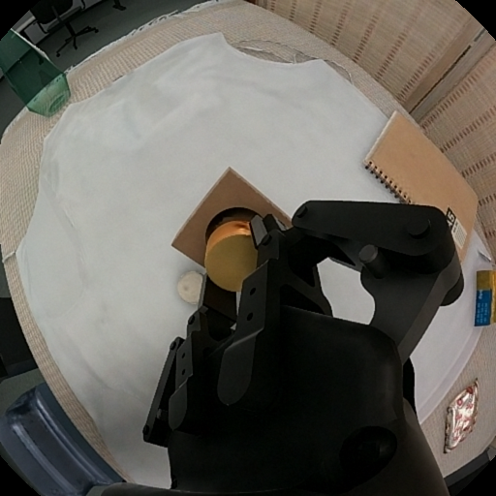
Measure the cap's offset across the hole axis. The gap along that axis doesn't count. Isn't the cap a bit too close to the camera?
No
